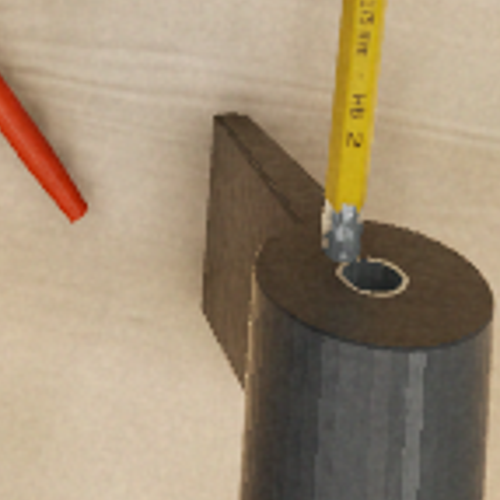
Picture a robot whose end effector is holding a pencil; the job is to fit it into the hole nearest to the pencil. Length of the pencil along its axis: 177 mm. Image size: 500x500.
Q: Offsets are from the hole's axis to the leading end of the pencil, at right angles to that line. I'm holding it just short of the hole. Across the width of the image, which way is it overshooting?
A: To the left.

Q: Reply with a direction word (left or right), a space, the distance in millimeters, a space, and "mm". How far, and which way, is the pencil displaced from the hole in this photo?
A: left 6.2 mm

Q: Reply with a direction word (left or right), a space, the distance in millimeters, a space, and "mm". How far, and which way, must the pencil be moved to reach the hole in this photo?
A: right 6.2 mm

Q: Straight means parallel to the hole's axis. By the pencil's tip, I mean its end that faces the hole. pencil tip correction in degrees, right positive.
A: 1.8

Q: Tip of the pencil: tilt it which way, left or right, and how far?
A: 1.8° to the right

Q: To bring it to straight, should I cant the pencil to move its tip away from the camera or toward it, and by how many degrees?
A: Tip toward the camera, 21.3°

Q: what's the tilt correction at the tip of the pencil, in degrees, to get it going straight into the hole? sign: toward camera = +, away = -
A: +21.3°
